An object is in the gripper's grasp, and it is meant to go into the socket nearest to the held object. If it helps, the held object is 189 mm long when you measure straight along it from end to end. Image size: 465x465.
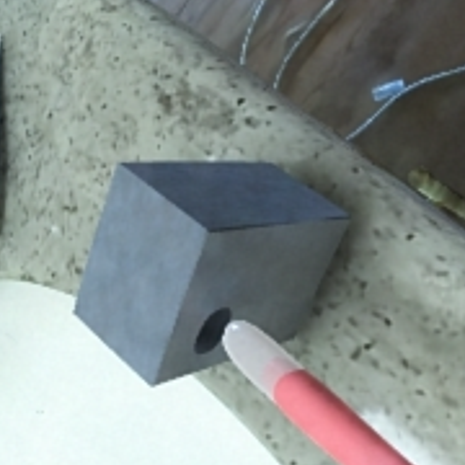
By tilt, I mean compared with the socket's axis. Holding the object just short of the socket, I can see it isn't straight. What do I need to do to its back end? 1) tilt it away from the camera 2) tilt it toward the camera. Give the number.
1
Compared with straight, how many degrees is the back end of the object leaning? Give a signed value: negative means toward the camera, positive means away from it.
-15°
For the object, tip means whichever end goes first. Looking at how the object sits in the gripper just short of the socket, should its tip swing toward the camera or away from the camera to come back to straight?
Its tip should swing 15° toward the camera.
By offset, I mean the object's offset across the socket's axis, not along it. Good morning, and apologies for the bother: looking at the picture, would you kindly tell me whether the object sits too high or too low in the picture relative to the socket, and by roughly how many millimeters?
Too high, by 3.1 mm
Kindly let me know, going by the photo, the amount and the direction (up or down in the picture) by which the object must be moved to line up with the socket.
Down, 3.1 mm
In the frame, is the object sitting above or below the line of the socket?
Above
